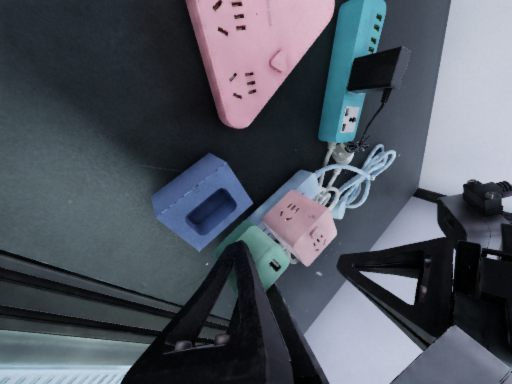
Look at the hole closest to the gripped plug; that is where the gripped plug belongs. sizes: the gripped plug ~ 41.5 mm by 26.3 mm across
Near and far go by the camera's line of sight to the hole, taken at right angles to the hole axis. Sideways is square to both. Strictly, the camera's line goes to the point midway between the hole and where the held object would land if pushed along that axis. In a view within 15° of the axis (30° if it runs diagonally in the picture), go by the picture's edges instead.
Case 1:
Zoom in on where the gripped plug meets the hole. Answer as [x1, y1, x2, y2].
[150, 150, 320, 320]
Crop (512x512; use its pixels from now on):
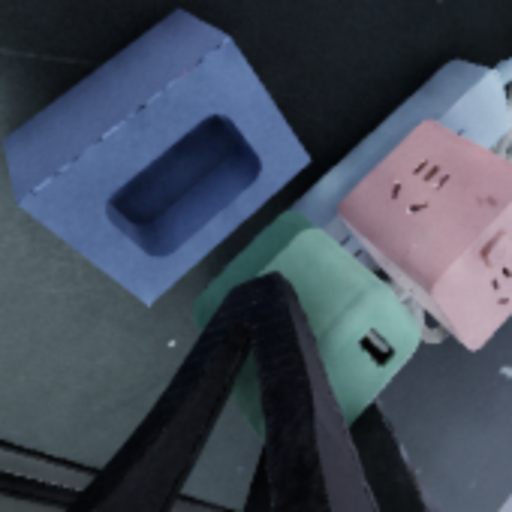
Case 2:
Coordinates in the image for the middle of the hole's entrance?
[189, 187]
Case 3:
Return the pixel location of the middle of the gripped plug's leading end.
[243, 253]
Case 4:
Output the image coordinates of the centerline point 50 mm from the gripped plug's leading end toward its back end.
[323, 351]
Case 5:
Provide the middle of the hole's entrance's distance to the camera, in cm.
16.9 cm
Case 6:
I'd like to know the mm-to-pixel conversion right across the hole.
3.3
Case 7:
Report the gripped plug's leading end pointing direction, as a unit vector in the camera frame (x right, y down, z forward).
[-0.50, -0.26, 0.83]
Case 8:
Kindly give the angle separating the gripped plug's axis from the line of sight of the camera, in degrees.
37°
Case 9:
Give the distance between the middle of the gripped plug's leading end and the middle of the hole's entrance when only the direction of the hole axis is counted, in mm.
14.3 mm
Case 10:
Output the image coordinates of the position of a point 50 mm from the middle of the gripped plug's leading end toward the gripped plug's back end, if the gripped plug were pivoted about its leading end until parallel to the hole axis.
[332, 365]
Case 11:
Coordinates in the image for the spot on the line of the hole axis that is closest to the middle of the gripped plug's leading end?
[206, 209]
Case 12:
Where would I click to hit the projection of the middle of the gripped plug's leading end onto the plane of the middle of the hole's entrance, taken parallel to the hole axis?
[225, 230]
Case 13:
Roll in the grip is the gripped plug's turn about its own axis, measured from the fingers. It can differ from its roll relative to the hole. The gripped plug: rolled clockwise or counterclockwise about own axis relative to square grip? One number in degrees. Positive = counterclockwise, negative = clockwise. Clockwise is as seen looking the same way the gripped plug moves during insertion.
1
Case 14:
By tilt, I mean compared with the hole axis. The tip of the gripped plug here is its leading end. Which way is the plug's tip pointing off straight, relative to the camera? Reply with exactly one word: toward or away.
away
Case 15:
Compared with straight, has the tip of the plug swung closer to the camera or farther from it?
farther
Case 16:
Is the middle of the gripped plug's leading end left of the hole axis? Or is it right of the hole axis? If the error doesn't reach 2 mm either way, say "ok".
ok
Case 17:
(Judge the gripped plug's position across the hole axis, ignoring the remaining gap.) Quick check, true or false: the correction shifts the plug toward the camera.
True
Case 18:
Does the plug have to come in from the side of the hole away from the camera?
Yes
